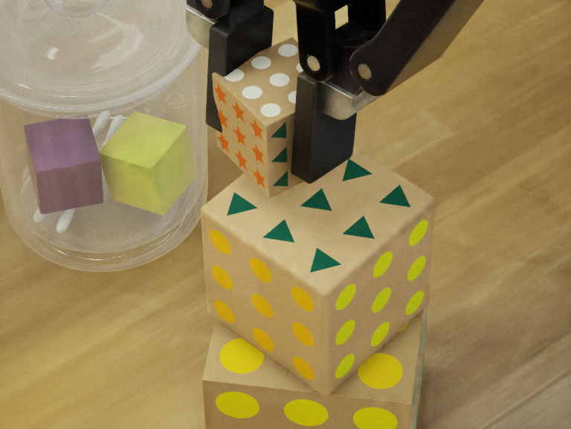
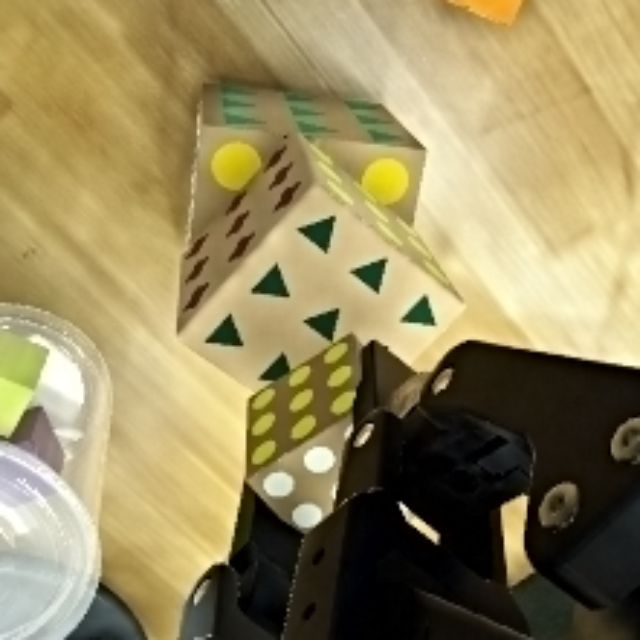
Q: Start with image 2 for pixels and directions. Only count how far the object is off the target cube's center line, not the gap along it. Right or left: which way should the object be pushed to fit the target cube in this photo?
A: It should be pushed to the right.
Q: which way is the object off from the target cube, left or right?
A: left
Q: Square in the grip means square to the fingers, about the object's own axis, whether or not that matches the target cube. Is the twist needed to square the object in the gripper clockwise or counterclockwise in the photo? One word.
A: counterclockwise
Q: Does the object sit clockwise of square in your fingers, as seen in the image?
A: Yes
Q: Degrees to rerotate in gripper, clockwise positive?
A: -14°
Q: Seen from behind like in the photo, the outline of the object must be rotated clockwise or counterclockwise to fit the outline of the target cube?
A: counterclockwise
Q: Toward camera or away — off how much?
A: 11 mm away from the camera.
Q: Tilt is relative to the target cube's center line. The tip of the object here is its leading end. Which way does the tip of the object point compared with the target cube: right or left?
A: Right
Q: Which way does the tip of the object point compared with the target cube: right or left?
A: Right
